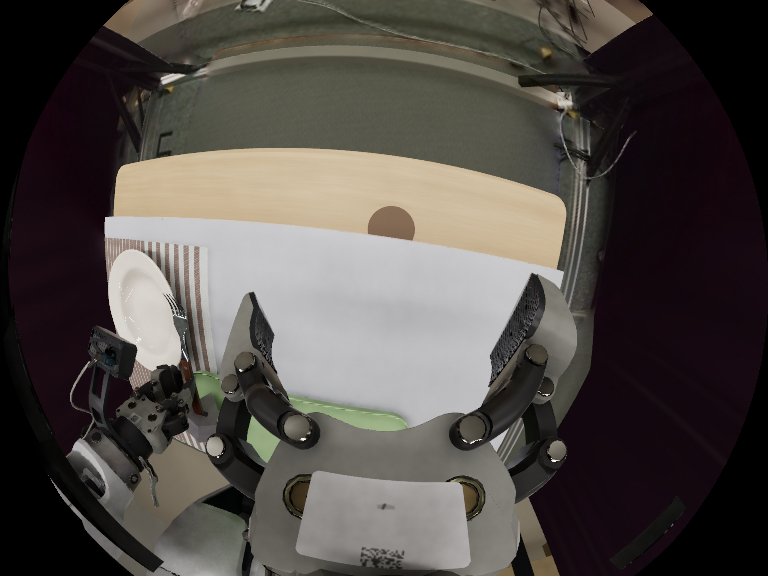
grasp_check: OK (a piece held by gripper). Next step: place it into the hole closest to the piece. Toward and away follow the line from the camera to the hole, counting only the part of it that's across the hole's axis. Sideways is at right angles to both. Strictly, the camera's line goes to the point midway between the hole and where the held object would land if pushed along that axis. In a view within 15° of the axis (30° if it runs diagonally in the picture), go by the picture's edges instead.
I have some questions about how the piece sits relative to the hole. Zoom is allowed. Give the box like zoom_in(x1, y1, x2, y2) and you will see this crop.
zoom_in(150, 350, 250, 450)
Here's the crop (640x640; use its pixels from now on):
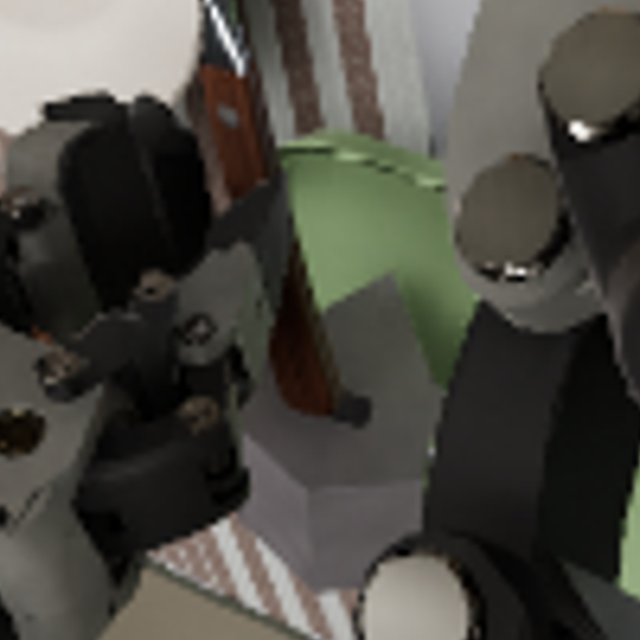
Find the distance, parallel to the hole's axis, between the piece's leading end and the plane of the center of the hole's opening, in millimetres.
Hard to tell from this far: roughly 0 to 30 mm. A closer look would help.
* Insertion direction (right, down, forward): [-0.37, 0.90, 0.24]
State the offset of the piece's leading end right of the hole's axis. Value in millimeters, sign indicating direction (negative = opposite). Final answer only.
-6.1
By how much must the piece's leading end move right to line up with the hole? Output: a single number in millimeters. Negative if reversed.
6.1
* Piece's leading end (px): (315, 406)
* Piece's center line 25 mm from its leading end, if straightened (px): (312, 339)
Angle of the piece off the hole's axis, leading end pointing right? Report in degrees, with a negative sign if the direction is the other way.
11.3
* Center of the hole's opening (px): (338, 404)
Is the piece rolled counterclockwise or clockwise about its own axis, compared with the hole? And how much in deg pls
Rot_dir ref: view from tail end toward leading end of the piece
Unclear from this view: somewhere between 31.0 deg clockwise and 0.0 deg. I'd look again from closer, or from another side.
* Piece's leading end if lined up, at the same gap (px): (338, 394)
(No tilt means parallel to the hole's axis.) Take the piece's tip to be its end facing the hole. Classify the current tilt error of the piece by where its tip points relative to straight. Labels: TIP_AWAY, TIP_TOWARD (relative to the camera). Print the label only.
TIP_TOWARD
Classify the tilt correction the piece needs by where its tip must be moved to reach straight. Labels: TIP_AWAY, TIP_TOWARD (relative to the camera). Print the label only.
TIP_AWAY
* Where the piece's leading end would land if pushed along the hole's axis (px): (315, 416)
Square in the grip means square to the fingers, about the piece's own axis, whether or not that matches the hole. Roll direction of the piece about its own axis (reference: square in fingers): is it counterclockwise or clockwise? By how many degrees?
Unclear from this view: somewhere between 2.0 deg counterclockwise and 34.0 deg counterclockwise. I'd look again from closer, or from another side.
